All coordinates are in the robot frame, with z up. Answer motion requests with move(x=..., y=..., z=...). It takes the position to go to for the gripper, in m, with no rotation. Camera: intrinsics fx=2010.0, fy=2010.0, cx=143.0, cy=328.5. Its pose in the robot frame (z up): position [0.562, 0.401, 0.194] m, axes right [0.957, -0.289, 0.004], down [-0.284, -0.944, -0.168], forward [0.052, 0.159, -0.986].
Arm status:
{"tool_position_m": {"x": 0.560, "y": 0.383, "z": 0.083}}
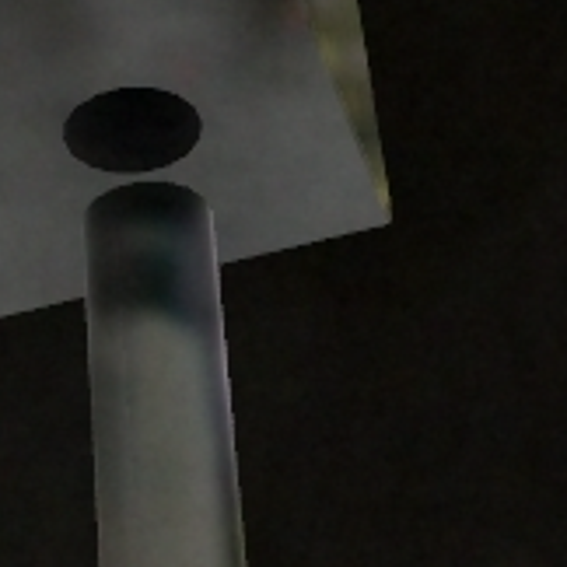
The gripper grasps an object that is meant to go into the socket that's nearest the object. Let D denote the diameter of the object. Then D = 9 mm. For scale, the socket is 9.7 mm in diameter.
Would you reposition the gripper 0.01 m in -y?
move(x=0.560, y=0.373, z=0.083)
